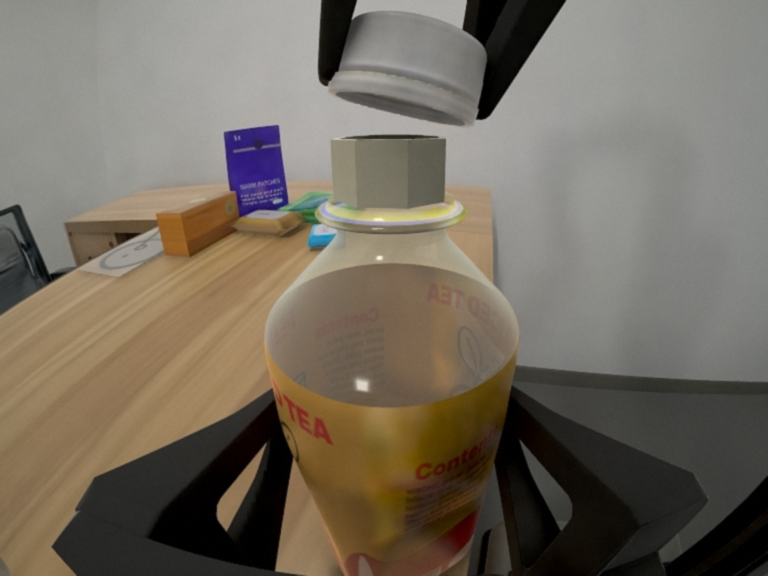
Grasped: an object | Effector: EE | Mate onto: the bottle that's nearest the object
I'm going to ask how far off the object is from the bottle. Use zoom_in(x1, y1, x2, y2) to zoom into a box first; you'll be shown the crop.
zoom_in(280, 0, 520, 240)
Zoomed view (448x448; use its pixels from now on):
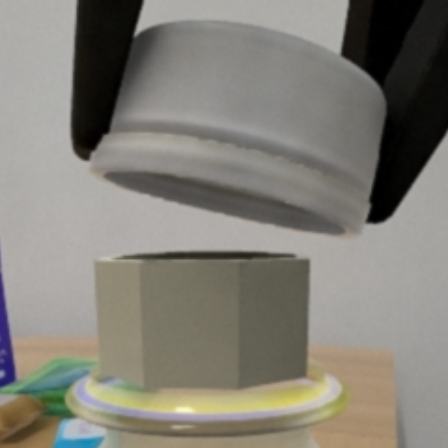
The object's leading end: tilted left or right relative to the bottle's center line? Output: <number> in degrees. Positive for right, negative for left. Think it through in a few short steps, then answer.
Leading end at (224, 202)
10 mm back along its center line: (246, 117)
If it were straight, that would be at (223, 113)
The difference has a component of 22.8 px right
At about 9.42 px/mm, that's 22.8 / 9.42 = 2.4 mm
Its top leans asin(2.4 / 10) = 14° that way, so its leading end points left
So: -14
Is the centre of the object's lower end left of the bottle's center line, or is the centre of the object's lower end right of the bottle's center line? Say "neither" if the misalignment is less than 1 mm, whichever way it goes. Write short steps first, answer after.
Leading end at (224, 202), bottle at (205, 255)
Gap along the axis ≈ 5.8 mm
Pushed straight on, it lands at (225, 254)
Its miss has a component of 19.7 px right
Scale that way ≈ 9.26 px/mm
Offset = 19.7 / 9.26 = 2.1 mm
So: right
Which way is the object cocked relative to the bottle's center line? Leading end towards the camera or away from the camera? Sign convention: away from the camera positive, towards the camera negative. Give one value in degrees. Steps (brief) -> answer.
If it were straight, the object would be seen about 92° from end-on
It's seen about 97° from end-on
Its top leans 97 - 92 = 5° away from the camera, so its leading end points towards the camera
So: -5
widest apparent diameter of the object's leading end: 281 px
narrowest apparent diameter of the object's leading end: 32 px
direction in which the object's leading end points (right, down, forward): [-0.23, 0.89, 0.39]
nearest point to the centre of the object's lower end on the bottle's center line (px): (204, 202)
